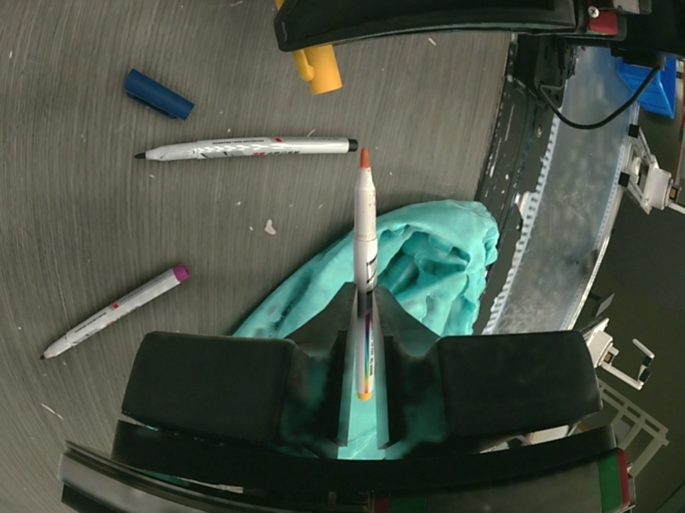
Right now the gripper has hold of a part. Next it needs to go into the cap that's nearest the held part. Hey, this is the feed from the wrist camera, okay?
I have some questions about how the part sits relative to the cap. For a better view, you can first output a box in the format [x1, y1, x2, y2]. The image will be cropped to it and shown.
[250, 40, 460, 250]
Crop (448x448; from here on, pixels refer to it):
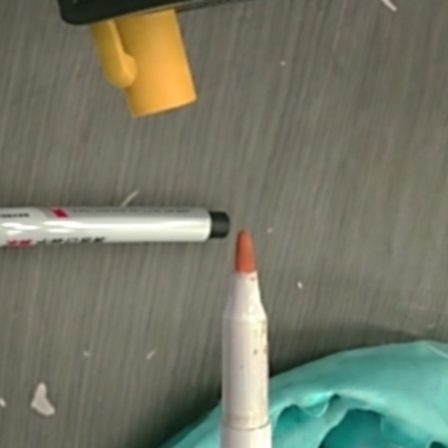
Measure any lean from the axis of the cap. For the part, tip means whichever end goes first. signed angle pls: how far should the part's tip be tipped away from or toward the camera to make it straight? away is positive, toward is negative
-7.6°
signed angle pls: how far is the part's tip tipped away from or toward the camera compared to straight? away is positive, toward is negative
+7.6°
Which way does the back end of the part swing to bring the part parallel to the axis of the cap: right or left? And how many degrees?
12.4° right
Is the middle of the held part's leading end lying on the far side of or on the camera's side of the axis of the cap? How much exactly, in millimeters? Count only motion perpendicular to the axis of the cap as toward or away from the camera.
Unclear from this view: probably between 3.0 mm to the camera's side and 10.0 mm to the far side. A closer look or another angle would help.
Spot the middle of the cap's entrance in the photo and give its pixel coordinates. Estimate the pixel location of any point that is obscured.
(163, 107)
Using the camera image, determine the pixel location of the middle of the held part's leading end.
(243, 230)
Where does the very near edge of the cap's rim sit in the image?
(163, 109)
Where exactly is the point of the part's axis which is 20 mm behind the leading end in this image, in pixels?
(244, 338)
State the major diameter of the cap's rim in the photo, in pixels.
56
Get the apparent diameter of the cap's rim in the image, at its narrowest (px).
4
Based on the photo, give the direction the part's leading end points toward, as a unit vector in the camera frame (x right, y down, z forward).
[-0.03, -0.89, -0.45]
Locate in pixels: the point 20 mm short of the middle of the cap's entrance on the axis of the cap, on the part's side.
(194, 220)
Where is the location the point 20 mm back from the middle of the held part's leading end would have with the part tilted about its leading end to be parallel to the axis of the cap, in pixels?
(266, 330)
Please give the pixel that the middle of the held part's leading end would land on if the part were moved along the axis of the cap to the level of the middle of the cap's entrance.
(209, 94)
